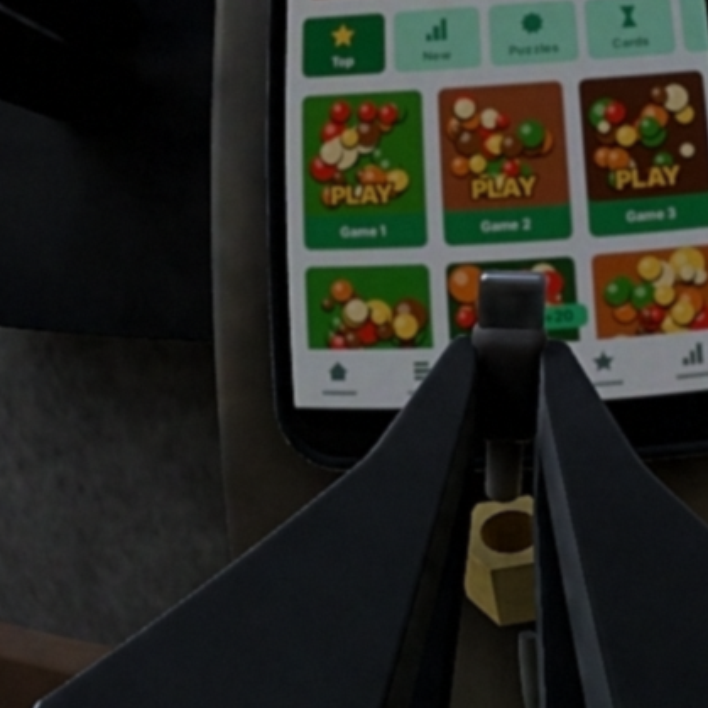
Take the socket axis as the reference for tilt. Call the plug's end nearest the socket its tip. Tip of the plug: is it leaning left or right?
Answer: Left.

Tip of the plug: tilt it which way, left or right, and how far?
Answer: 7° to the right

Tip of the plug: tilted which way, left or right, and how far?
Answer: 7° to the left

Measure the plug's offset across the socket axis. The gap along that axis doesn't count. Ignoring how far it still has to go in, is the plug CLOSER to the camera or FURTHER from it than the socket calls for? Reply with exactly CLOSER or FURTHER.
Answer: FURTHER

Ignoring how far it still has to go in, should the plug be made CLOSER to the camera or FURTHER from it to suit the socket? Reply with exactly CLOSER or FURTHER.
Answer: CLOSER
